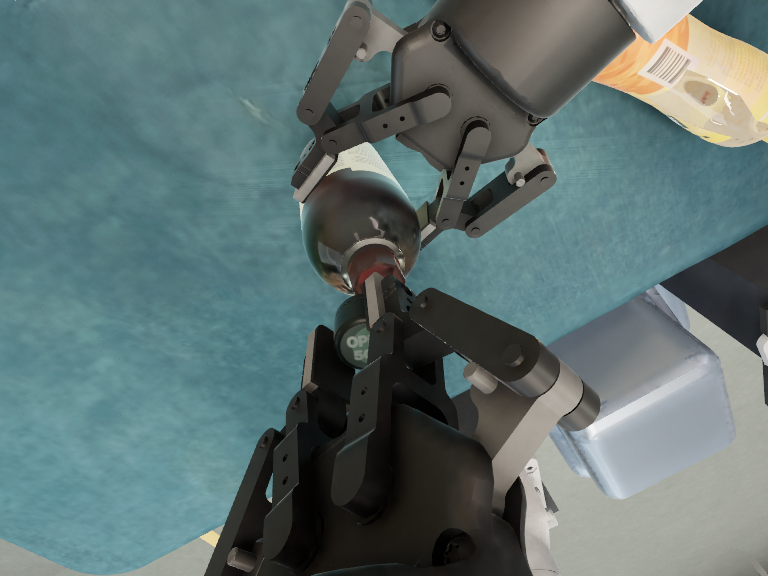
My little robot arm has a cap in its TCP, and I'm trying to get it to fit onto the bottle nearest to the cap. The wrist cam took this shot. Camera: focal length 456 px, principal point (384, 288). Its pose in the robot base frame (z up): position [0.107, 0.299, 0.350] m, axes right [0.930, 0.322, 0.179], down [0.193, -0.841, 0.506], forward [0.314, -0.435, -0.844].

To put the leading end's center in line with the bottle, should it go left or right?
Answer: right
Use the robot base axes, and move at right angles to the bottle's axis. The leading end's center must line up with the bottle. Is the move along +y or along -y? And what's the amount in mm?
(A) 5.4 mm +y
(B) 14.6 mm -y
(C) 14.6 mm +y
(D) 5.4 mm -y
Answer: C
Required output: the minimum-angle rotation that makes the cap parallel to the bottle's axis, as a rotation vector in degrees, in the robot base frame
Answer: [-2, 5, 0]
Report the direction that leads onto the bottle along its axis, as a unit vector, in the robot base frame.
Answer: [0.00, 0.00, -1.00]
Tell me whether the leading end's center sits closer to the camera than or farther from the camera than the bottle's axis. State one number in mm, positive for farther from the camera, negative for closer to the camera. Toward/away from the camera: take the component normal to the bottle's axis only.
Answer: 11.0
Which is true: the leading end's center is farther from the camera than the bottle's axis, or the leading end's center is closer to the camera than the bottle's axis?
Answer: farther
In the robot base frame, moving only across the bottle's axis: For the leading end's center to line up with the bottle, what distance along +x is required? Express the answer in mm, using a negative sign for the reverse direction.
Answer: 2.5
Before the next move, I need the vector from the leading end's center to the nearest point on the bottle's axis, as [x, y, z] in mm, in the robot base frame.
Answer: [2.5, 14.6, 0.0]
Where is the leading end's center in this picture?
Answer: (367, 320)
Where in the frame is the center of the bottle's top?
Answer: (379, 285)
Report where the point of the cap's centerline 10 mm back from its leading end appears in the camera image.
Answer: (368, 333)
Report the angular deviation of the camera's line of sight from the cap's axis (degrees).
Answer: 35
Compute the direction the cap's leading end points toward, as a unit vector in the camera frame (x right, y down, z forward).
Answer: [-0.08, -0.51, 0.86]
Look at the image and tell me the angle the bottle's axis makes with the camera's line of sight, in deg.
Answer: 32
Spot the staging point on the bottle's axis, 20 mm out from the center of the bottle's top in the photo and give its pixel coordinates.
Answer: (387, 309)
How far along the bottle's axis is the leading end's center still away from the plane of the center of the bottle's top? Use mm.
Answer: 7.9 mm
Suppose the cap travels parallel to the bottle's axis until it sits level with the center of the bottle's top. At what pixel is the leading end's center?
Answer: (364, 310)
